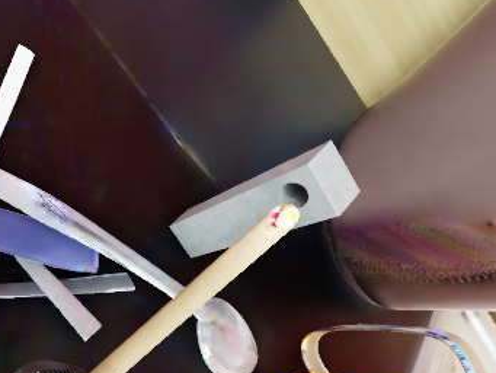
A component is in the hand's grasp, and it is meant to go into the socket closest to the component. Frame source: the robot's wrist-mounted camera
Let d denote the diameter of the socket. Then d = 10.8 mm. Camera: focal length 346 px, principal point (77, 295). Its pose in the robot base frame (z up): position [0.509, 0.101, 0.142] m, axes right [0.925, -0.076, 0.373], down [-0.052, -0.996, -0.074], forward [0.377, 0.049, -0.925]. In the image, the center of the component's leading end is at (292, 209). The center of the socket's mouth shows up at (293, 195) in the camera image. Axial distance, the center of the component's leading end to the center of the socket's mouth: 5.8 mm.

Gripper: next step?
Swing the component's back end 4.4° to the right and 11.1° toward the viewer, pivoting on its leading end. Shift the component 3 mm to the left. Then guide it straight in.

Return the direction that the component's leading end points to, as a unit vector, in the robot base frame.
[0.79, 0.58, 0.21]

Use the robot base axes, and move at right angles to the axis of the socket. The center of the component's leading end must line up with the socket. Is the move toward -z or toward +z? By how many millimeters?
2 mm -z

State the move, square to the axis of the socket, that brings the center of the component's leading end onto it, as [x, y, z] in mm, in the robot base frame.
[-1.7, 2.4, -1.5]

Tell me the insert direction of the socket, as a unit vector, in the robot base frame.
[0.82, 0.58, 0.00]

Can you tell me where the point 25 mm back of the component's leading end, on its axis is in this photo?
(245, 251)

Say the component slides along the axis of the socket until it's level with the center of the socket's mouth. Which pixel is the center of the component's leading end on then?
(300, 200)
